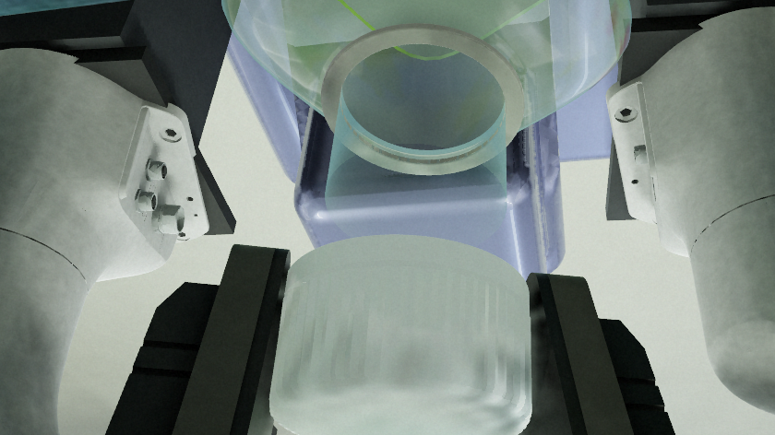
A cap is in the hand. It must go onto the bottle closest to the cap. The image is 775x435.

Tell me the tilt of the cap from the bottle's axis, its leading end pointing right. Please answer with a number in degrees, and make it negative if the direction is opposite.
-0.5
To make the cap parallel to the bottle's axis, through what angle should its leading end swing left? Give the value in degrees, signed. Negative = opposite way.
-0.5
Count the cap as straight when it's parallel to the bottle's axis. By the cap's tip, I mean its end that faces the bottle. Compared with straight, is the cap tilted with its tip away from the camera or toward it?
It's tilted with its tip toward the camera.
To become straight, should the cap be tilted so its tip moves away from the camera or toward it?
It should be tilted so its tip moves away from the camera.
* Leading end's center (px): (407, 293)
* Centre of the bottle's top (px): (422, 109)
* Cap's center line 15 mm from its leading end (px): (400, 403)
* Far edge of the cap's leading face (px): (404, 339)
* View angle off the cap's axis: 64.5 deg
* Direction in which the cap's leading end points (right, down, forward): [0.02, -0.87, 0.49]
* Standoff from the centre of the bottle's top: 34.2 mm
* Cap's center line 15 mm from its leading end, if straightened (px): (400, 398)
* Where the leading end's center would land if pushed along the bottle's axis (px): (420, 109)
